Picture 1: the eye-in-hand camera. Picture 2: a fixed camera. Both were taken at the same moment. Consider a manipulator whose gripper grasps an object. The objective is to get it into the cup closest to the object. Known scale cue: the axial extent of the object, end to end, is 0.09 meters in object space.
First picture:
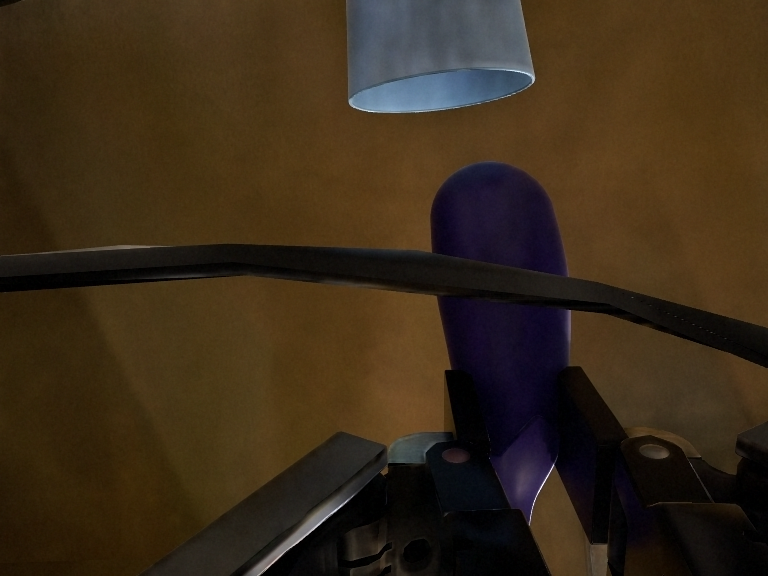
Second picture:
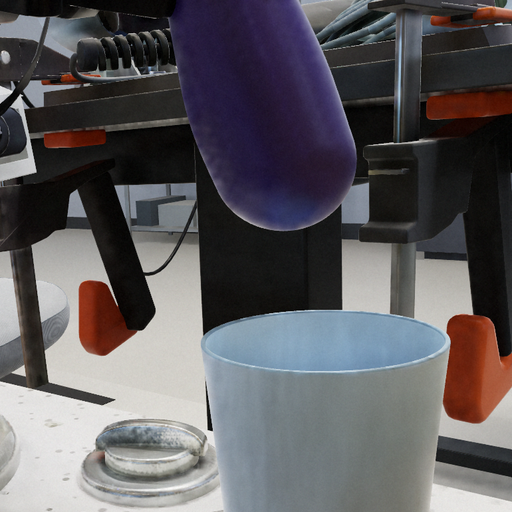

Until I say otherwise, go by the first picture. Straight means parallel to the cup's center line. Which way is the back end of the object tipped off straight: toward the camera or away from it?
The back end is tipped toward the camera.
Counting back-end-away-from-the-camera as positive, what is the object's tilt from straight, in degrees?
-21 degrees
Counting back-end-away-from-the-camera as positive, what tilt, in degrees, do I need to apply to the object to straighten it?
21 degrees
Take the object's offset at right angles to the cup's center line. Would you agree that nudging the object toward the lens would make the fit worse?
Yes
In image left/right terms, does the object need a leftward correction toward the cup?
Yes
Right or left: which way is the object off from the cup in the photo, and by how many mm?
Right, 8.8 mm
